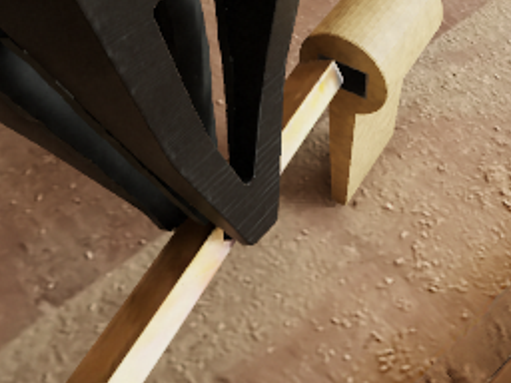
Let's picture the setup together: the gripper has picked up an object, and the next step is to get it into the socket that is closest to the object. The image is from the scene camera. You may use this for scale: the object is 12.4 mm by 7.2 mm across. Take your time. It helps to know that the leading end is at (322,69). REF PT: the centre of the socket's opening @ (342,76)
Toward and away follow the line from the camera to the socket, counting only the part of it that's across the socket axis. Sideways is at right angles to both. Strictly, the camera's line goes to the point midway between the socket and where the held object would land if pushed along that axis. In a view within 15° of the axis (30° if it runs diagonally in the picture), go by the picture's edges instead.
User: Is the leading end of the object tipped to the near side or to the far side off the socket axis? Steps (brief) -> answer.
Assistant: If it were straight, the object would be seen about 51° from end-on
It's seen about 48° from end-on
Its rear end leans 51 - 48 = 3° to the near side, so its leading end points to the far side
Final answer: far side

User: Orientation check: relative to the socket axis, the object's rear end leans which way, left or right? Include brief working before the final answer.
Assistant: Leading end at (322,69)
50 mm back along its center line: (230,201)
If it were straight, that would be at (215,198)
The difference has a component of 13.3 px right
At about 4.43 px/mm, that's 13.3 / 4.43 = 3.0 mm
Its rear end leans asin(3.0 / 50) = 3° that way, so its leading end points left
Final answer: right

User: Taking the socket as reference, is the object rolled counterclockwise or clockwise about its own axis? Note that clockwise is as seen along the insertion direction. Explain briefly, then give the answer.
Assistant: Across its leading end, its midline runs from (316,59) to (327,80)
Matched to the socket, that would run from (322,60) to (321,79)
So it's rolled about 29° counterclockwise
Final answer: counterclockwise
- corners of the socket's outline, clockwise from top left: (319,54), (366,74), (364,97), (319,78)
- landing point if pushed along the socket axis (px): (326,64)
